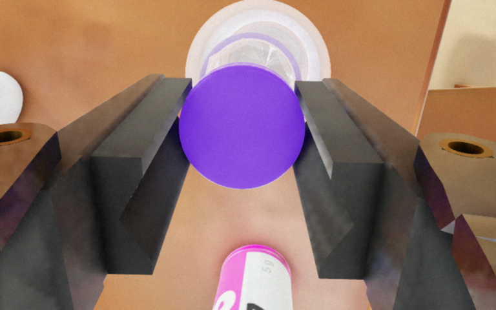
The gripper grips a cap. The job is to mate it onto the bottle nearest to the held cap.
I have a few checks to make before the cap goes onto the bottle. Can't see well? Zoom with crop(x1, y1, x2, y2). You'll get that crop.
crop(100, 0, 370, 270)
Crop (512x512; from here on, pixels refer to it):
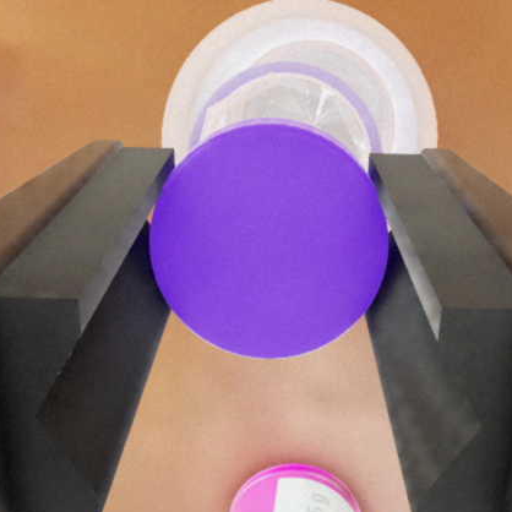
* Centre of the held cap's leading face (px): [270, 232]
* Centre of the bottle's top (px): [280, 168]
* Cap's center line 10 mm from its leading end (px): [269, 245]
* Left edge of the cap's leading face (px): [158, 232]
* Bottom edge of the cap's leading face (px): [270, 338]
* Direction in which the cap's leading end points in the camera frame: [0.00, -0.26, 0.97]

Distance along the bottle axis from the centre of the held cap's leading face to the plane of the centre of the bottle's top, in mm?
Can't tell exactly when looking along the axis: roughly 0 to 11 mm. A side view would settle it.
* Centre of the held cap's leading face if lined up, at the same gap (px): [279, 170]
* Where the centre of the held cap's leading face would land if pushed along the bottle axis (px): [272, 228]

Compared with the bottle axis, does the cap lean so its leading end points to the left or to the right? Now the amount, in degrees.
4° left

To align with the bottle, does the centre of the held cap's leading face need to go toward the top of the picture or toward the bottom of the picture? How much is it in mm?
8.9 mm up

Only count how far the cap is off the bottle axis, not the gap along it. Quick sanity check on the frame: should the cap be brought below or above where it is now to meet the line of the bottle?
Above
